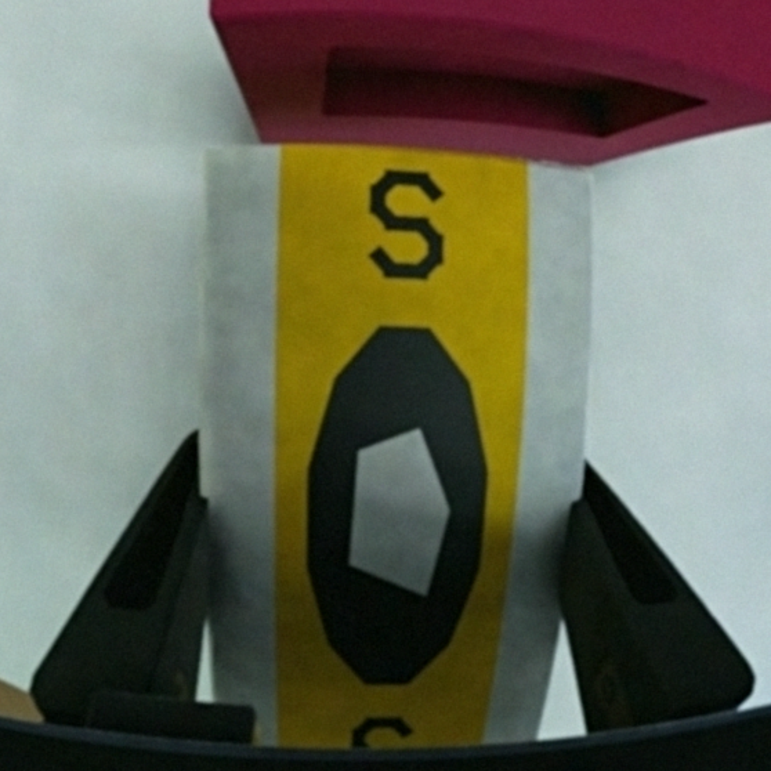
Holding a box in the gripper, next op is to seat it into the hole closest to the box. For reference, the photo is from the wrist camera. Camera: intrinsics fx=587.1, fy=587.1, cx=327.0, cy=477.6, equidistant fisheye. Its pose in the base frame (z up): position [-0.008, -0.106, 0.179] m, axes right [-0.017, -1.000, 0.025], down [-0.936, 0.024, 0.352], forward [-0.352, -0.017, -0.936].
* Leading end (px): (393, 181)
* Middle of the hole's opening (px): (500, 97)
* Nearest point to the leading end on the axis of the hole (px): (503, 184)
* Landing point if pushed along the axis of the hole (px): (391, 93)
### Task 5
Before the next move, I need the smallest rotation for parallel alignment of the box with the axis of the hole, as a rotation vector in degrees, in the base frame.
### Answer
[0, -8, 2]
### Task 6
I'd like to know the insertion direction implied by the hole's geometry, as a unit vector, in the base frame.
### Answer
[1.00, 0.00, 0.00]
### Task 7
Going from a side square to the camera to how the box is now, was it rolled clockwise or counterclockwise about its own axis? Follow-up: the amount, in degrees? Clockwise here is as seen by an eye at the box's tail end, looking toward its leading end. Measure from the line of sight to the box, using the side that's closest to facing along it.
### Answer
Clockwise, 6 deg
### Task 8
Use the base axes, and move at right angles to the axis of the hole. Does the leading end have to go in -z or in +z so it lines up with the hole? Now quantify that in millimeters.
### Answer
+z, 3 mm
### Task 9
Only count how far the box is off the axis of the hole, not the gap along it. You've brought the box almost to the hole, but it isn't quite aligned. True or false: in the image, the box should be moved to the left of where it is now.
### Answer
False
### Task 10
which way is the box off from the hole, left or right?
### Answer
left
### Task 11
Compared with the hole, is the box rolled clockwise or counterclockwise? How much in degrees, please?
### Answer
Counterclockwise, 2 deg
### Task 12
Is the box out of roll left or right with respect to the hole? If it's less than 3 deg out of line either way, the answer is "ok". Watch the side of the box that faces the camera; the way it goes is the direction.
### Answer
ok
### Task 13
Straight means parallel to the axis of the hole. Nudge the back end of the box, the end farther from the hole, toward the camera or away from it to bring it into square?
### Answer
Away from it
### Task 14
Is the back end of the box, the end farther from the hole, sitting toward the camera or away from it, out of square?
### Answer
Toward the camera
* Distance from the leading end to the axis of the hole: 22 mm
